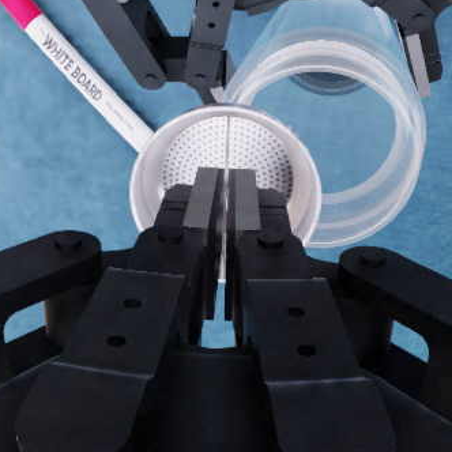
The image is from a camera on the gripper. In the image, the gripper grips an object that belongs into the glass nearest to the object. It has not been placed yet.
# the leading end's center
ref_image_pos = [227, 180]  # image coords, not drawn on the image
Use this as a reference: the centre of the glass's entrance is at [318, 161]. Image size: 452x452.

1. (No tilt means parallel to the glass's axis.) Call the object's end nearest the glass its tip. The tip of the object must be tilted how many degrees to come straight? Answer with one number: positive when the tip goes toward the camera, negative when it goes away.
+6°
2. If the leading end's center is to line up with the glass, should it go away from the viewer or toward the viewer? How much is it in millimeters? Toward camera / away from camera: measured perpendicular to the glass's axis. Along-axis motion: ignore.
7.8 mm toward
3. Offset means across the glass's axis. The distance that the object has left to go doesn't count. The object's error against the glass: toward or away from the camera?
Away
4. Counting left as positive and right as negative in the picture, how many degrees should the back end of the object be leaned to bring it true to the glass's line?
7°
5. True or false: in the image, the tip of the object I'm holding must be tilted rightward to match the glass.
True
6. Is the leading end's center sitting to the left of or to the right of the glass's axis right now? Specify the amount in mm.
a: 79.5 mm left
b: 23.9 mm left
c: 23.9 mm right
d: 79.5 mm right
b
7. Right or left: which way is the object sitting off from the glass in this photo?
left
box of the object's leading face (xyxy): [154, 108, 301, 245]
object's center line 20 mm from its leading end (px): [224, 208]
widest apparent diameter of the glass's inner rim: 184 px
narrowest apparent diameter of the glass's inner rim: 166 px
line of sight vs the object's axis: 21°
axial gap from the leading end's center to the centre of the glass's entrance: 12.9 mm
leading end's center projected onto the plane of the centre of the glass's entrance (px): [235, 162]
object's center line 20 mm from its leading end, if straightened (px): [213, 212]
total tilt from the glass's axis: 9°
